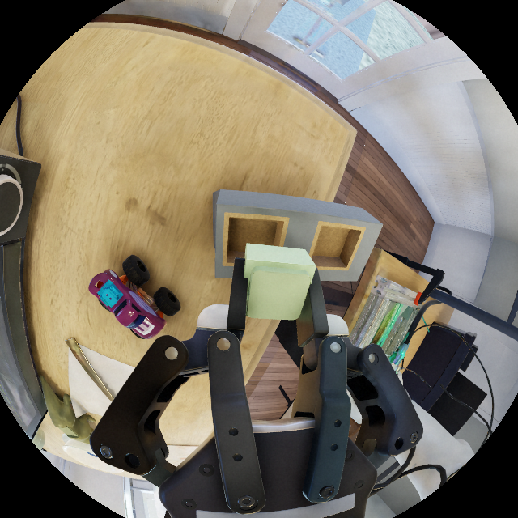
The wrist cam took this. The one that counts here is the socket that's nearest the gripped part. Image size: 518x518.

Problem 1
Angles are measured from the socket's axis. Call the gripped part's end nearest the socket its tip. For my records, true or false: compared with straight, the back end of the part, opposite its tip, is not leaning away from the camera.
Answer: True
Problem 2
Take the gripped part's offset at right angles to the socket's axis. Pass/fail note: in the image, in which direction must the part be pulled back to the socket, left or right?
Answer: Left
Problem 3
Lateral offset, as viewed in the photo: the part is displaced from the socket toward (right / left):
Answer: Right
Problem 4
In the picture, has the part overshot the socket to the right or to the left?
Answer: It has overshot to the right.
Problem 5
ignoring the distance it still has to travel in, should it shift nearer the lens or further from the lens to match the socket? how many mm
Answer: nearer the lens, 8.0 mm
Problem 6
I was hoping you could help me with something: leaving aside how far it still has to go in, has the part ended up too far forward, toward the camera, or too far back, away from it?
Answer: back
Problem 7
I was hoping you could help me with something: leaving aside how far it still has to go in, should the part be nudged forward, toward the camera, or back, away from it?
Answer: forward
